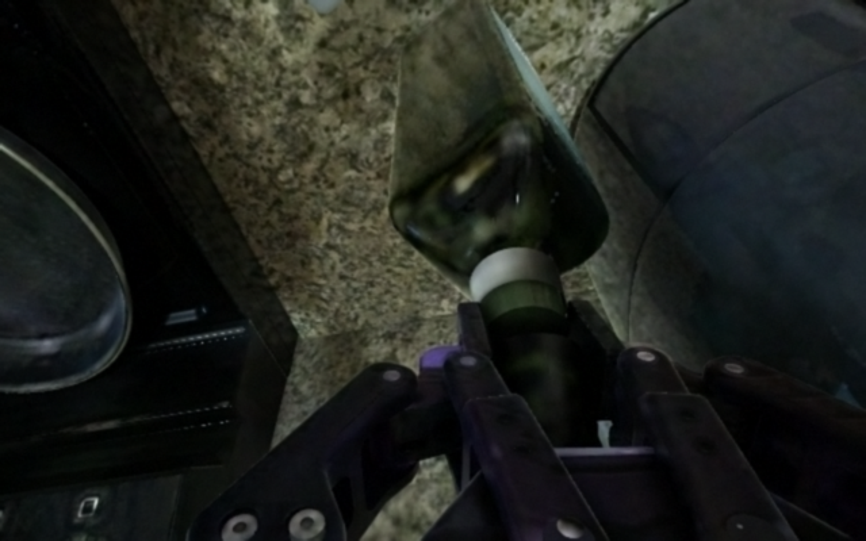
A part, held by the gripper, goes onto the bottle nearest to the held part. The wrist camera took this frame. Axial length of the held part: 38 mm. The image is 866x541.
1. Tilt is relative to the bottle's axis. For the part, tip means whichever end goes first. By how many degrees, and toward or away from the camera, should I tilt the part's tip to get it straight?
12.2 degrees, away from the camera.

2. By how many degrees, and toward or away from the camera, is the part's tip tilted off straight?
12.2 degrees, toward the camera.

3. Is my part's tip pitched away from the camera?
No.

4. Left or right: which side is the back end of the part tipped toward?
Left

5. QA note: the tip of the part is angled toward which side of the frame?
Right
